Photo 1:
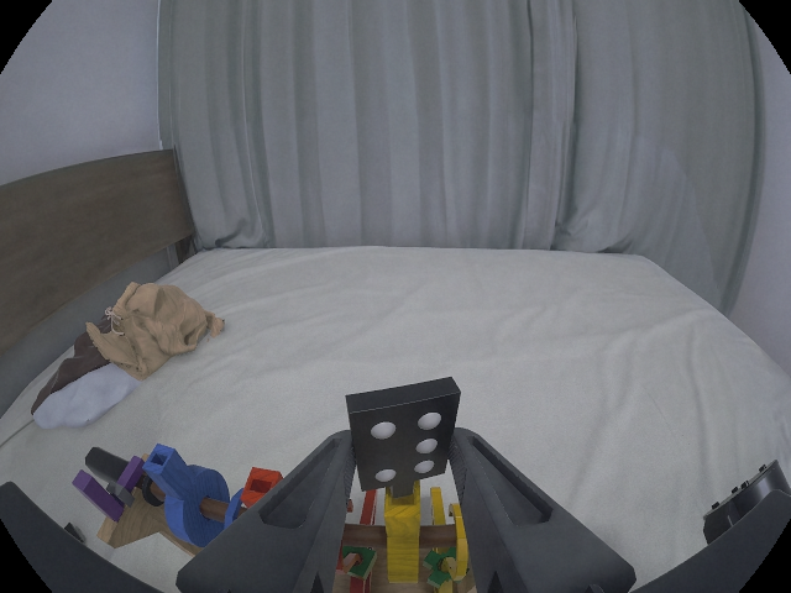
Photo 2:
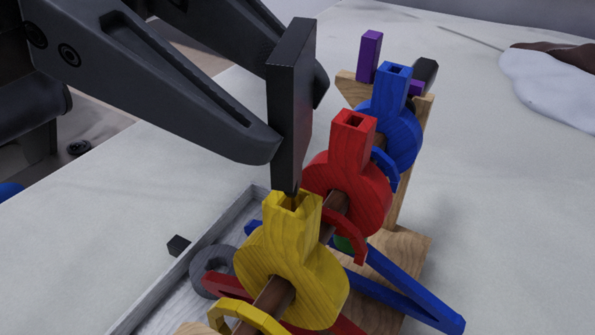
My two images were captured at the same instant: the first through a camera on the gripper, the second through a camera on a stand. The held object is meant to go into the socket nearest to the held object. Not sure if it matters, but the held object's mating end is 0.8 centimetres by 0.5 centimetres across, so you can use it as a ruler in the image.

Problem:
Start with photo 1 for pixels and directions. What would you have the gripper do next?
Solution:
Turn the held object 16.0 deg clockwise, as seen from its upper end. Then push it straight in.
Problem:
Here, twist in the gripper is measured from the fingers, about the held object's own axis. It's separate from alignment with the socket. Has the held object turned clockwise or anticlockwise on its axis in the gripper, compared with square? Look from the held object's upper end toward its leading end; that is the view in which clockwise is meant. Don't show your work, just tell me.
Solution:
anticlockwise
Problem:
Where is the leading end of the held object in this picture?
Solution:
[401, 494]
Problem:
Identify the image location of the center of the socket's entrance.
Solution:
[402, 497]
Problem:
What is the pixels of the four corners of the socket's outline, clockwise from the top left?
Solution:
[390, 489], [415, 489], [415, 504], [389, 504]
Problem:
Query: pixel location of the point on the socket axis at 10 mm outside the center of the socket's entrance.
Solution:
[402, 485]
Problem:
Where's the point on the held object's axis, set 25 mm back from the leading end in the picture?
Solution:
[402, 461]
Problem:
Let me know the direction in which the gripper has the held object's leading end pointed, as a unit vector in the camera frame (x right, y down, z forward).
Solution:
[0.00, 0.89, 0.45]
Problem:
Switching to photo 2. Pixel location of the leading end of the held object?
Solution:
[292, 192]
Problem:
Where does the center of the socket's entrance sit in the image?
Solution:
[292, 199]
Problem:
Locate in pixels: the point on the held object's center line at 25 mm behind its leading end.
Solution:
[293, 136]
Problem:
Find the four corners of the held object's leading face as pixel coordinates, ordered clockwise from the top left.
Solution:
[289, 184], [300, 186], [296, 200], [285, 198]
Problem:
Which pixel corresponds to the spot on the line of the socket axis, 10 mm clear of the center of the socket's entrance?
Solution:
[293, 179]
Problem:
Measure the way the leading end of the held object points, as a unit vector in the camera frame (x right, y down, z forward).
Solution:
[-0.01, 0.74, 0.67]
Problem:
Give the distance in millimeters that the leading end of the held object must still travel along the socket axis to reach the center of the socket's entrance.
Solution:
3.2 mm
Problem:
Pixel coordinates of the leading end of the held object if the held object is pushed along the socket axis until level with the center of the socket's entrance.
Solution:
[292, 198]
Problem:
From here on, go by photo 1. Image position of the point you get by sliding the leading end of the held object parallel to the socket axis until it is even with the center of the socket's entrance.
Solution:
[401, 497]
